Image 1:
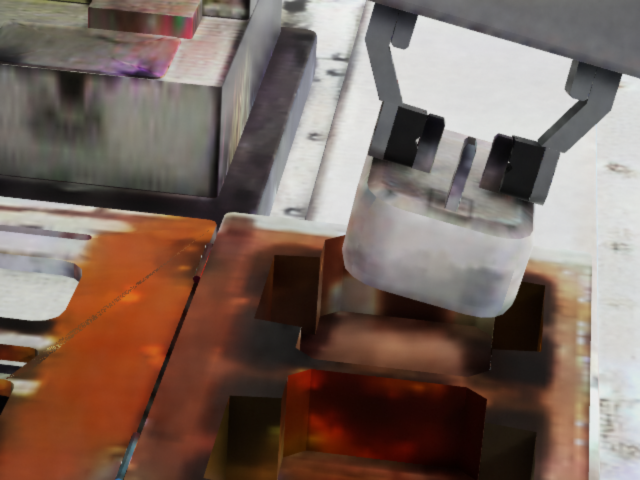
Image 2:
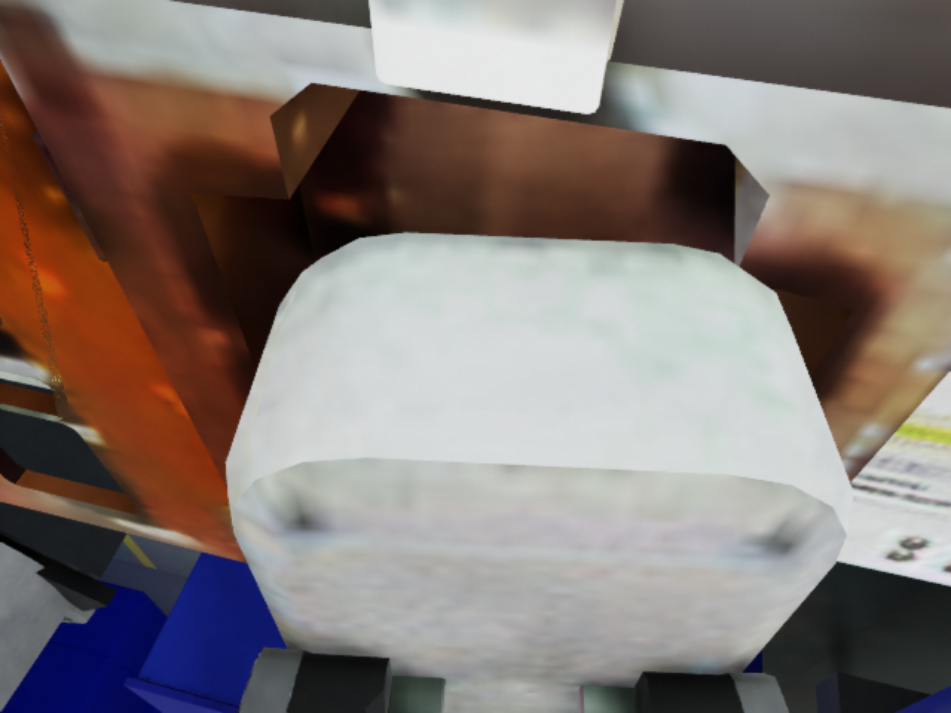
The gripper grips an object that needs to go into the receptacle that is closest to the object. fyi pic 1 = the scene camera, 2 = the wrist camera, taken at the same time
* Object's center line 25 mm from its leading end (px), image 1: (450, 187)
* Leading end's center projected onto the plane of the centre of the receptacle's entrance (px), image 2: (537, 355)
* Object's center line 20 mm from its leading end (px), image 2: (515, 579)
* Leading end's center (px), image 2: (515, 446)

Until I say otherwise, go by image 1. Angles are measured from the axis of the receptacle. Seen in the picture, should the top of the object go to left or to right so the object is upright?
left

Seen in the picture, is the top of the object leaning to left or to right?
right

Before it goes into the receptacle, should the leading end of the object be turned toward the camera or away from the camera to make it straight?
away

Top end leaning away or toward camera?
away
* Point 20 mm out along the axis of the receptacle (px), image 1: (409, 247)
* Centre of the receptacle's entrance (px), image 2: (496, 350)
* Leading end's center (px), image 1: (428, 256)
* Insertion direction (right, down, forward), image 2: [0.23, -0.75, 0.62]
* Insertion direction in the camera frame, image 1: [-0.06, 0.88, 0.47]
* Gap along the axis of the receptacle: 17.4 mm
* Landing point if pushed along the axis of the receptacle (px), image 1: (424, 302)
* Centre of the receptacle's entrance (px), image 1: (404, 301)
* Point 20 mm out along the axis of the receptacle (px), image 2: (466, 455)

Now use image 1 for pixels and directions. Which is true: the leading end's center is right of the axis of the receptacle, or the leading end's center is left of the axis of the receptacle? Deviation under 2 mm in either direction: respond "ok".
Right
